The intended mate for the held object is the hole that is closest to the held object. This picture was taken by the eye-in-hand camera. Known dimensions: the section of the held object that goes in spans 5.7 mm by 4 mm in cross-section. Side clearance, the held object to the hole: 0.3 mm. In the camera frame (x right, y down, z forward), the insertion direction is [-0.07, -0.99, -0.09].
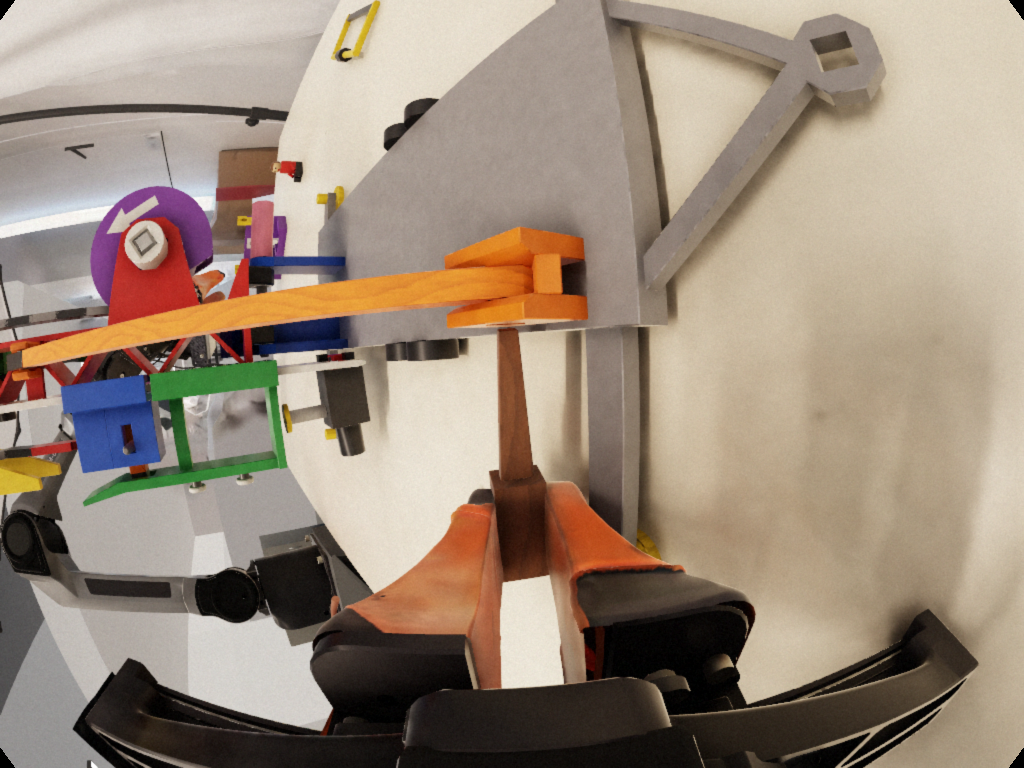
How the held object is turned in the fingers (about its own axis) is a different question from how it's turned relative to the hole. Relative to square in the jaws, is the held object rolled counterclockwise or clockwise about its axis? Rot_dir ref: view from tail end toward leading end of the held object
clockwise
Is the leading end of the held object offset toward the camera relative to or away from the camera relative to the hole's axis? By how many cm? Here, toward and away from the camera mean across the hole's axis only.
Can't tell exactly from this view: somewhere between 2.20 cm toward and 0.20 cm away. A closer look or another angle would help.
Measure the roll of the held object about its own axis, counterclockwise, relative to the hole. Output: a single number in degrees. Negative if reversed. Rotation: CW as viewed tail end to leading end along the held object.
-9.7
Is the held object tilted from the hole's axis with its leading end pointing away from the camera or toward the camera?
toward
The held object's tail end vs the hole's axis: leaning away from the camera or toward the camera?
away
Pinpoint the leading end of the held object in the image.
(507, 329)
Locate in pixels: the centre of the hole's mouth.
(505, 323)
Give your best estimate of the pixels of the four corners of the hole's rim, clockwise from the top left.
(487, 324), (523, 322), (522, 323), (488, 325)
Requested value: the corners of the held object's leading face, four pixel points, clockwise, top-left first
(496, 329), (515, 327), (518, 329), (498, 331)
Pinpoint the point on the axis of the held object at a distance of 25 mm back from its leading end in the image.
(513, 424)
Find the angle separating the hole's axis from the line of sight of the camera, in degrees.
87.4°
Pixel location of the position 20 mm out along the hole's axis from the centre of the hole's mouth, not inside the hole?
(510, 402)
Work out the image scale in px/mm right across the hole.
4.0
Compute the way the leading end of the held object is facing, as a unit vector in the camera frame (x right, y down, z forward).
[-0.06, -0.97, -0.25]
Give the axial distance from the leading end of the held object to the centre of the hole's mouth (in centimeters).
0.15 cm
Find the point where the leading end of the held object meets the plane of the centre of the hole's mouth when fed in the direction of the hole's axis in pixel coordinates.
(506, 323)
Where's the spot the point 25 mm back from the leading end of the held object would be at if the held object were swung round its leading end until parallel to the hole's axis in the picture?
(513, 429)
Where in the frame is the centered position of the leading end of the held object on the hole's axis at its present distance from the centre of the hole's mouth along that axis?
(505, 329)
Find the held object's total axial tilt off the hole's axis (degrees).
9.0°
